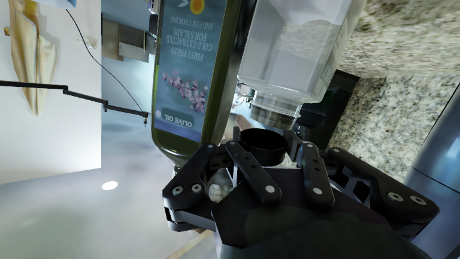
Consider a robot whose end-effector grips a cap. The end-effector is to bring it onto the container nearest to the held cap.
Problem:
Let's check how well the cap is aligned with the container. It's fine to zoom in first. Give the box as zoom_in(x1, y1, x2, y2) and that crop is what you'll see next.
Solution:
zoom_in(220, 80, 330, 190)
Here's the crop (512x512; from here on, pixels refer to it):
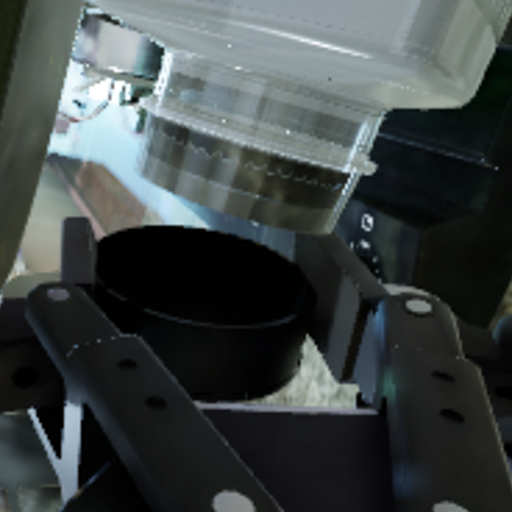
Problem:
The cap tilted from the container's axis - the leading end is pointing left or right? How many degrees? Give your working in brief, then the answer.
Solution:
Leading end at (198, 268)
10 mm back along its center line: (192, 304)
If it were straight, that would be at (185, 305)
The difference has a component of 5.6 px right
At about 4.18 px/mm, that's 5.6 / 4.18 = 1.3 mm
Its back end leans asin(1.3 / 10) = 7° that way, so its leading end points left
So: 7 degrees left
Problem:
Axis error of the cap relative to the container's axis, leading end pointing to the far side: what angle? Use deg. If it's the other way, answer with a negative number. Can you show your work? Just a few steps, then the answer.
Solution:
Leading end at (198, 268)
10 mm back along its center line: (192, 304)
If it were straight, that would be at (185, 305)
The difference has a component of 2.3 px to the far side
At about 1.28 px/mm, that's 2.3 / 1.28 = 1.8 mm
Its back end leans asin(1.8 / 10) = 10° that way, so its leading end points to the near side
So: -10
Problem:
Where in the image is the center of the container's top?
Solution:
(229, 198)
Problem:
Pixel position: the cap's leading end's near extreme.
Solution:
(182, 323)
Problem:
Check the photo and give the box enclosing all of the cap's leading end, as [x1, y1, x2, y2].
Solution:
[85, 224, 317, 329]
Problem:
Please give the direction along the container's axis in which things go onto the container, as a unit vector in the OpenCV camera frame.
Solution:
[0.24, -0.93, -0.27]
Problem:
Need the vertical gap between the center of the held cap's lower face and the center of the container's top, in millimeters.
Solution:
17.4
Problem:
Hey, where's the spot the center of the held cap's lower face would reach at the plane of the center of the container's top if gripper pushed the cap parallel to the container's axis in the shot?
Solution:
(221, 200)
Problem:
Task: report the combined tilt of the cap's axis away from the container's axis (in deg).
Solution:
13
